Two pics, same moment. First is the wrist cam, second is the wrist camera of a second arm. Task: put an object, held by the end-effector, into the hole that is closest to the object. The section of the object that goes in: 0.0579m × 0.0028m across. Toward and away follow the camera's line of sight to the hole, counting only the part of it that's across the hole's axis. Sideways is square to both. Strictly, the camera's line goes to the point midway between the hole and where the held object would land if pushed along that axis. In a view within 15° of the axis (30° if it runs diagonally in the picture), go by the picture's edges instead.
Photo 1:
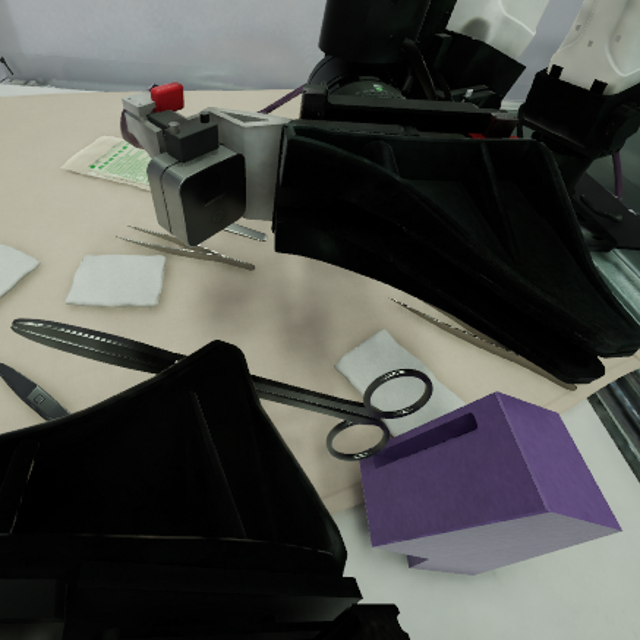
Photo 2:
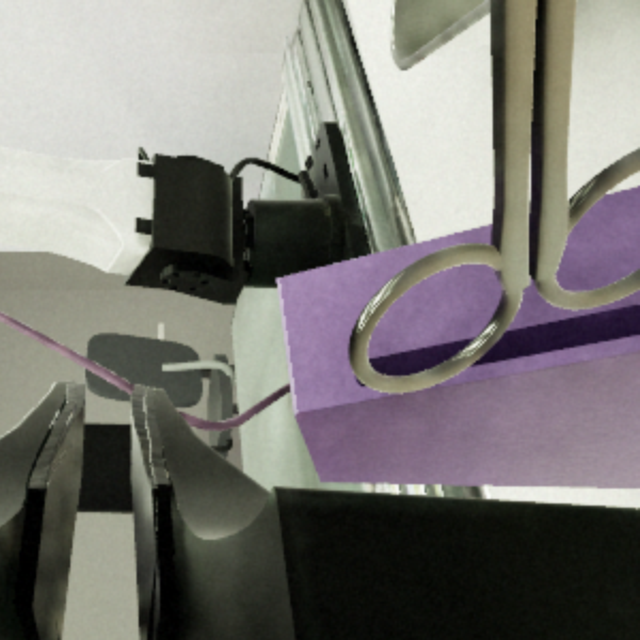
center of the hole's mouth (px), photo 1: x=418, y=443
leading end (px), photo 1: x=403, y=424
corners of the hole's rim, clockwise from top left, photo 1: x=372, y=454, x=472, y=411, x=479, y=428, x=374, y=469
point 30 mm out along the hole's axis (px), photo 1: x=362, y=426
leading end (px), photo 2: x=528, y=337
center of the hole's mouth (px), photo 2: x=531, y=340
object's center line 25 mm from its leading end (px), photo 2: x=529, y=232
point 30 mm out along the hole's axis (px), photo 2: x=545, y=226
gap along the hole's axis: 9 mm
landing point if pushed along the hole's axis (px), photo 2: x=524, y=365
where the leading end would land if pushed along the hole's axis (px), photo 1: x=419, y=429
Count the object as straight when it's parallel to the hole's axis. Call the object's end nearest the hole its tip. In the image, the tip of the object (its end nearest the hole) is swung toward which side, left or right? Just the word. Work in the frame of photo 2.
right
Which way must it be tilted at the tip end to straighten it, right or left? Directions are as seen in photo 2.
left
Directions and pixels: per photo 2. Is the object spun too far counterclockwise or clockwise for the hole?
Counterclockwise
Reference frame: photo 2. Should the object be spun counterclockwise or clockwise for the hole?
Clockwise
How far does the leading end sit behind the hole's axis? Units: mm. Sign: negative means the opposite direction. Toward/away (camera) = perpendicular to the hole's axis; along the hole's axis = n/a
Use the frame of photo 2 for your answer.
-5
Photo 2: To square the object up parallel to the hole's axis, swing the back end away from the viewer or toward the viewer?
toward
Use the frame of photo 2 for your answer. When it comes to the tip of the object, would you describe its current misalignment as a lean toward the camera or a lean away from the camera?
Toward
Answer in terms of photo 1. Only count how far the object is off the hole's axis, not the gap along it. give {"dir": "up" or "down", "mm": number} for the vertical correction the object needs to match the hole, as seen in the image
{"dir": "down", "mm": 5}
